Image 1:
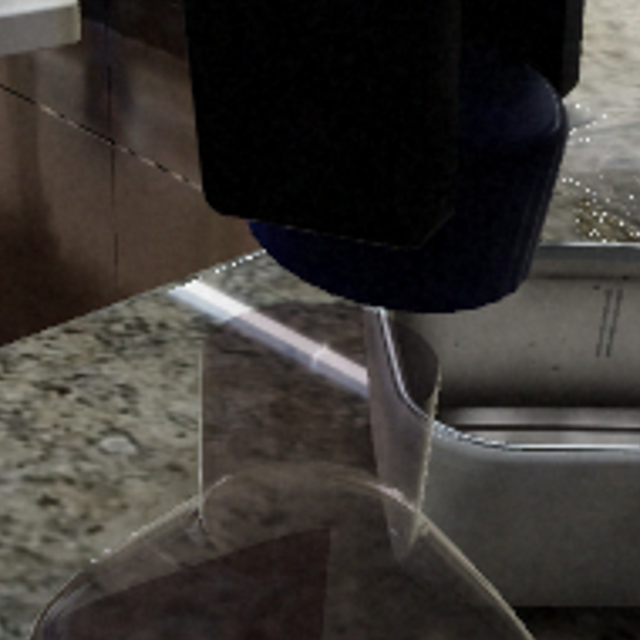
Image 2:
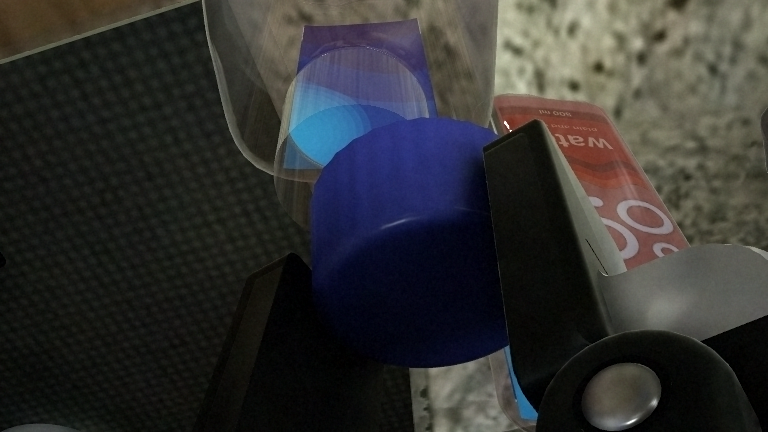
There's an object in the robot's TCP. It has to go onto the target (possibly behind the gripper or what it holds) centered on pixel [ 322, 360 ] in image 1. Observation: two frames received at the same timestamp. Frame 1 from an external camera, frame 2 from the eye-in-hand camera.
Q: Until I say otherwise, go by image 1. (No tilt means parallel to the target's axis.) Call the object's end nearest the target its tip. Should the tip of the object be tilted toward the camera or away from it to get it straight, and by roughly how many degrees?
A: Toward the camera, 5.4°

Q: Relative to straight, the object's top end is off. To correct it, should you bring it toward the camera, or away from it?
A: away

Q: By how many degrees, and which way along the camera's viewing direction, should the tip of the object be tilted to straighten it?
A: 5.4° toward the camera

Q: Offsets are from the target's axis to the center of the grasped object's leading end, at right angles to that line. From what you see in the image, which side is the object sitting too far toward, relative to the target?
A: The right

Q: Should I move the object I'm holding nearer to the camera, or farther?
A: I should move it nearer.

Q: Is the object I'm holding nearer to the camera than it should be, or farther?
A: It's farther than it should be.

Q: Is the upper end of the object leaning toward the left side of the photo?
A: No

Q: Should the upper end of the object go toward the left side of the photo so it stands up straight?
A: Yes
